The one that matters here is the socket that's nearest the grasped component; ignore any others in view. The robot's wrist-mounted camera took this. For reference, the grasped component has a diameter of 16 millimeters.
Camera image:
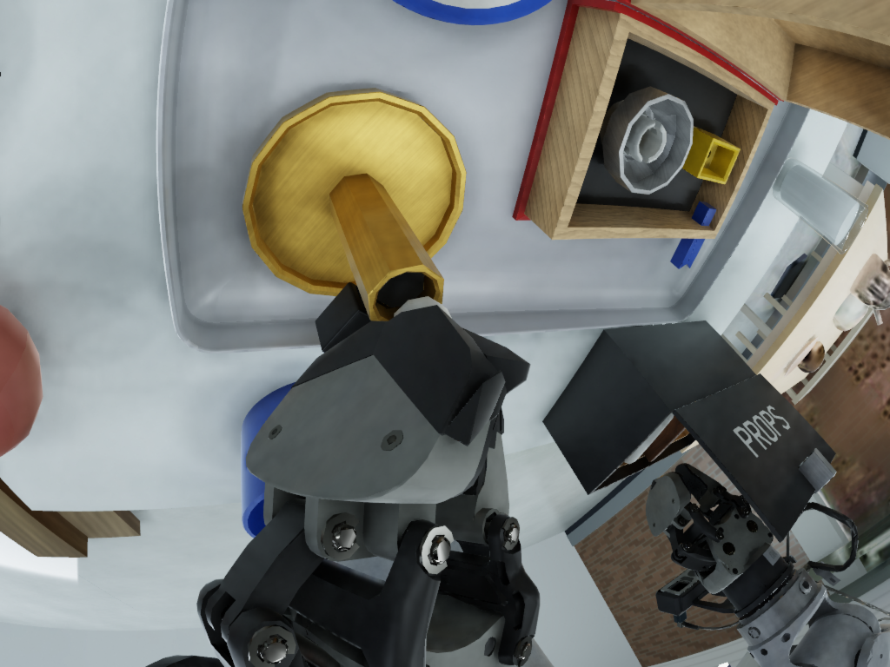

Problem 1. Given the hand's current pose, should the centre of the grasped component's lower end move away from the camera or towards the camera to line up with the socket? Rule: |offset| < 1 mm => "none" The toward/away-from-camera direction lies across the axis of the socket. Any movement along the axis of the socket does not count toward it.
towards

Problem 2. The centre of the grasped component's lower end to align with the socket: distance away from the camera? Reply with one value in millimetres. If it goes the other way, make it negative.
-4.4

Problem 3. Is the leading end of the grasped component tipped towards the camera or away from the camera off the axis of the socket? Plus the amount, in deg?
2° towards

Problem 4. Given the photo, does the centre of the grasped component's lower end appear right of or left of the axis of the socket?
right

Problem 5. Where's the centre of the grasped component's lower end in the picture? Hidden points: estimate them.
(417, 315)

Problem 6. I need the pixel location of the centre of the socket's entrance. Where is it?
(407, 299)

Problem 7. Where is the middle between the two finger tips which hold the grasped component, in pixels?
(440, 330)

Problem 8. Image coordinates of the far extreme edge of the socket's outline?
(417, 320)

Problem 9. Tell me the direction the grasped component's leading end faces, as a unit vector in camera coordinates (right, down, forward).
[-0.33, -0.71, 0.62]

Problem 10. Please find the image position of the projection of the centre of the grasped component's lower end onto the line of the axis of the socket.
(410, 306)

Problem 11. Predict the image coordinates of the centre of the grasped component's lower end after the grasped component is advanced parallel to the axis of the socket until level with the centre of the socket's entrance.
(414, 308)
